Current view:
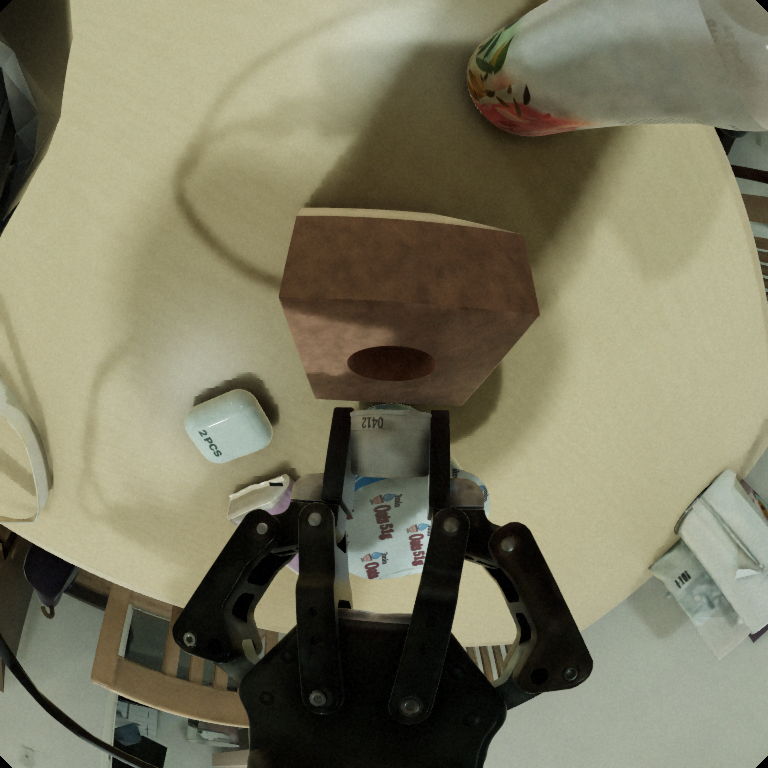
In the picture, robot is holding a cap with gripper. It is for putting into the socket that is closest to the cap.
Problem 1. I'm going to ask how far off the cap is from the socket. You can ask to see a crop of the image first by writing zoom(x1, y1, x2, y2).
zoom(270, 280, 510, 520)
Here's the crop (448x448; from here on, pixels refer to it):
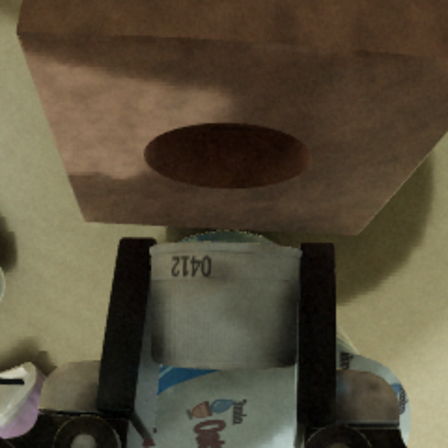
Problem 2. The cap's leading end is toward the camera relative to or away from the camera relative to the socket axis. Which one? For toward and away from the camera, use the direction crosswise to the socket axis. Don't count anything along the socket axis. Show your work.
Leading end at (227, 251), socket at (227, 159)
Gap along the axis ≈ 15.8 mm
Pushed straight in, it lands at (229, 179)
Its miss has a component of 19.6 px away from the camera
Scale that way ≈ 1.83 px/mm
Offset = 19.6 / 1.83 = 10.7 mm
=> away
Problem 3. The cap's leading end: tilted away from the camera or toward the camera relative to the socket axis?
toward
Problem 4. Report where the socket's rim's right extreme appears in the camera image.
(310, 161)
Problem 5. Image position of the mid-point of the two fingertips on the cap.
(230, 261)
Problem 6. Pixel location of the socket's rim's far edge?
(226, 188)
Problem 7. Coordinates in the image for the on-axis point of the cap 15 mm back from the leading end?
(225, 324)
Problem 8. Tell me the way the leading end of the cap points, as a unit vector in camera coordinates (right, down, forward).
[0.03, -0.98, 0.19]
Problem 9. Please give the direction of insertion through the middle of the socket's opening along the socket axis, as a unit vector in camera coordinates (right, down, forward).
[0.03, -0.94, 0.34]
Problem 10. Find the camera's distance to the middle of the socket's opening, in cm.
13.6 cm
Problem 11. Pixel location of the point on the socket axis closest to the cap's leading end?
(225, 236)
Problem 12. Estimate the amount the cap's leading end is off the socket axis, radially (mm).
10.7 mm
